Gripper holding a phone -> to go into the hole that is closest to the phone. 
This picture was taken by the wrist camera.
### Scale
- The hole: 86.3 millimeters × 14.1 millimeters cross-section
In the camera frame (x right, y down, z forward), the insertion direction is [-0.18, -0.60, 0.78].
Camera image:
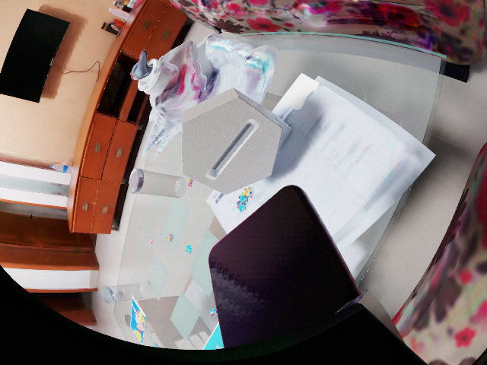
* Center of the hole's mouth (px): (231, 151)
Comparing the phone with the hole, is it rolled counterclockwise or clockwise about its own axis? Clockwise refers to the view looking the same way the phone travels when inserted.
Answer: Clockwise
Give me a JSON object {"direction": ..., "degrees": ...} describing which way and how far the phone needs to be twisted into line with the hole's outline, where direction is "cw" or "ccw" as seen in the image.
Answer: {"direction": "ccw", "degrees": 5.3}
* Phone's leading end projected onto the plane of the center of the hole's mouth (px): (224, 129)
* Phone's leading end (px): (248, 220)
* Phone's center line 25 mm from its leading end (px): (259, 252)
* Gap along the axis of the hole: 141.1 mm
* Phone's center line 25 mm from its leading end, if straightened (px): (257, 251)
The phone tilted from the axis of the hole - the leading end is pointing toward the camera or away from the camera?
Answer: Toward
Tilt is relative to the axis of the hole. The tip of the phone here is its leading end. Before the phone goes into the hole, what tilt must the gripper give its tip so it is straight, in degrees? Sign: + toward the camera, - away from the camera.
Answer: -3.9°
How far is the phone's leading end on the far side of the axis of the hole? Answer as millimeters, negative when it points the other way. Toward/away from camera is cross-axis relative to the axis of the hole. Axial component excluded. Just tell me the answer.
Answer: -30.1
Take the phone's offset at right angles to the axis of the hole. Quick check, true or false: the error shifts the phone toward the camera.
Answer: True
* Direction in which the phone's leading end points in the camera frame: [-0.22, -0.64, 0.73]
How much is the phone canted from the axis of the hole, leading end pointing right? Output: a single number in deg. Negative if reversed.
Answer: -1.7
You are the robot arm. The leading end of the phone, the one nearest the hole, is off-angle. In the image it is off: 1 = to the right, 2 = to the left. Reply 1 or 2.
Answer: 2
